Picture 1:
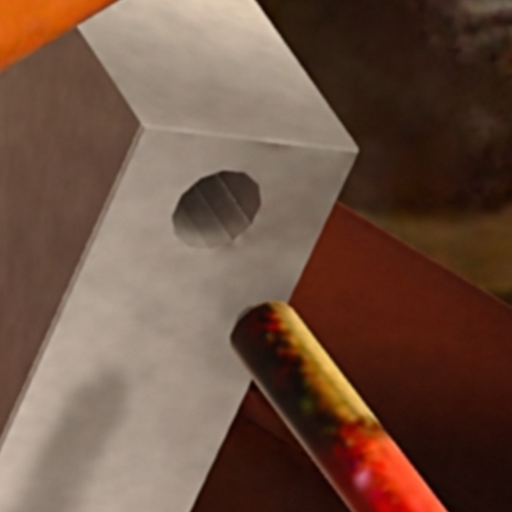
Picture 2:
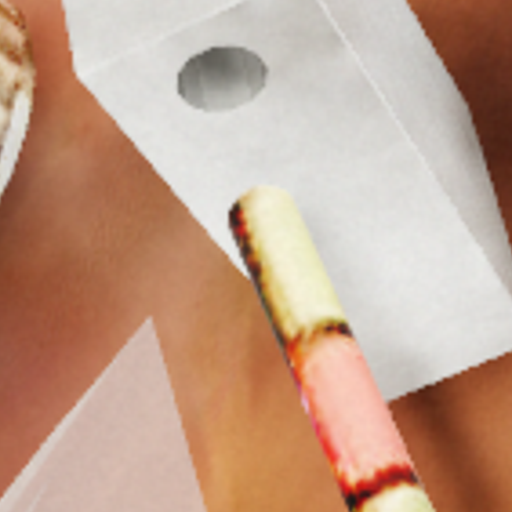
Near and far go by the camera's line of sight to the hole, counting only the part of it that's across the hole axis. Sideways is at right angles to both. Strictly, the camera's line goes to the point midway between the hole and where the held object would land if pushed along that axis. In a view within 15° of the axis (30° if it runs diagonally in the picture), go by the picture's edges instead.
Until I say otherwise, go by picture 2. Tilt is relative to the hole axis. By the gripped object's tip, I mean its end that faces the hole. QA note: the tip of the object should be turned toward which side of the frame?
Right

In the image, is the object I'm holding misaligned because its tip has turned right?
No

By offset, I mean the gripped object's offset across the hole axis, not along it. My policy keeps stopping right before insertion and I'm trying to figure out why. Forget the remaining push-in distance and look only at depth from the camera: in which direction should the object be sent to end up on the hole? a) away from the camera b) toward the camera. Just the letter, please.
b

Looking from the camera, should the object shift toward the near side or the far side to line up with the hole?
Near side

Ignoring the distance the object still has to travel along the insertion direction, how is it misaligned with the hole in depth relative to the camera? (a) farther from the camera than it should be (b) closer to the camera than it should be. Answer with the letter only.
a

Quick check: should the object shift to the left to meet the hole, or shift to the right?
It should shift to the left.

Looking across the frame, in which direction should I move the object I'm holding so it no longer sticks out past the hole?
To the left.

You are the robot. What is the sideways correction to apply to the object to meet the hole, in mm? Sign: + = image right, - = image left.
-1 mm
